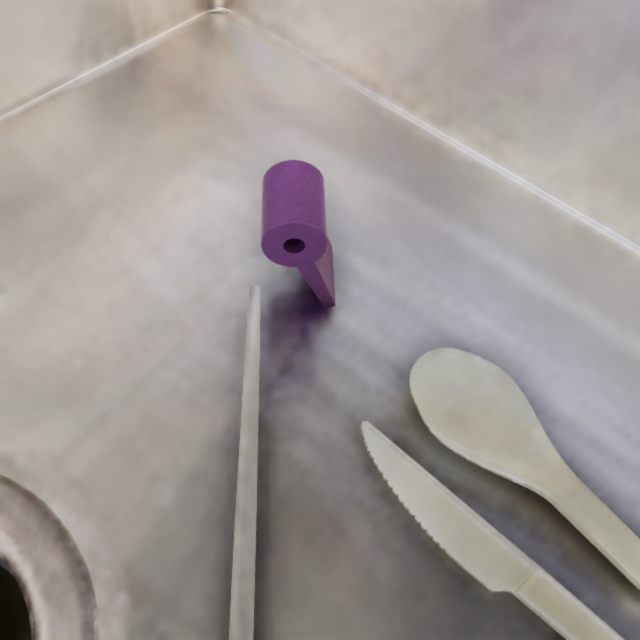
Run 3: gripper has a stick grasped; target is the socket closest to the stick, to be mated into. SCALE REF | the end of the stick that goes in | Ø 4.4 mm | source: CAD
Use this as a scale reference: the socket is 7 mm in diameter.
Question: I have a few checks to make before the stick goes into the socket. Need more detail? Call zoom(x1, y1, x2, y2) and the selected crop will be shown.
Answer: zoom(150, 220, 320, 390)
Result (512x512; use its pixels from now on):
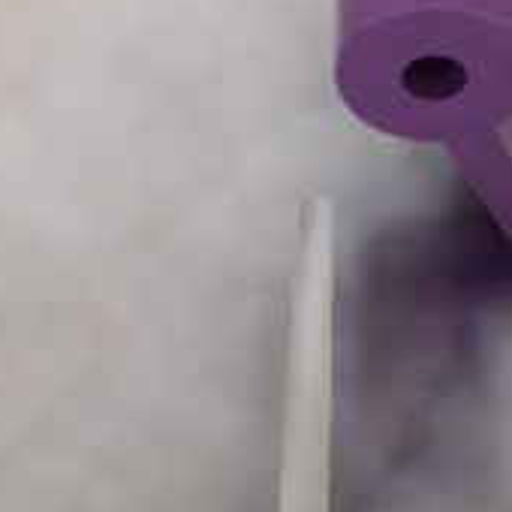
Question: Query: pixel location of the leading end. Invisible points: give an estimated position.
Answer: (315, 201)
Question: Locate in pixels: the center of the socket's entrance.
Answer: (434, 78)
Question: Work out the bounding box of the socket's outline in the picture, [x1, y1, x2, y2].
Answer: [401, 55, 467, 99]
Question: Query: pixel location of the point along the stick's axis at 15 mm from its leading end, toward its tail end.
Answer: (311, 324)
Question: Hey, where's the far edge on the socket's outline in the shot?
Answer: (433, 100)
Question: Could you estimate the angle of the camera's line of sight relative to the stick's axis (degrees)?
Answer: 56.4
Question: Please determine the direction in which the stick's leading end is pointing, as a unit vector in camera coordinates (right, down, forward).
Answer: [-0.02, -0.86, 0.51]
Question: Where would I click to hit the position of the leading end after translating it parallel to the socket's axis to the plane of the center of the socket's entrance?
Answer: (318, 111)
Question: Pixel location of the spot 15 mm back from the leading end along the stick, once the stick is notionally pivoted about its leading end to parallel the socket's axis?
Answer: (312, 317)
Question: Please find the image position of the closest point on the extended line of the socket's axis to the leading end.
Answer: (435, 168)
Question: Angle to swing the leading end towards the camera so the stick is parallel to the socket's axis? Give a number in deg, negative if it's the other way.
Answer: -5.0
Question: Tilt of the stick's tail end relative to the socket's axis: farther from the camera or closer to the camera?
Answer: Farther
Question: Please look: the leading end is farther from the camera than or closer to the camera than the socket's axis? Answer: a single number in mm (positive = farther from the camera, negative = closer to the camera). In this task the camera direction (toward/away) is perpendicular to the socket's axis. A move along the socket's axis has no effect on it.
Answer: 6
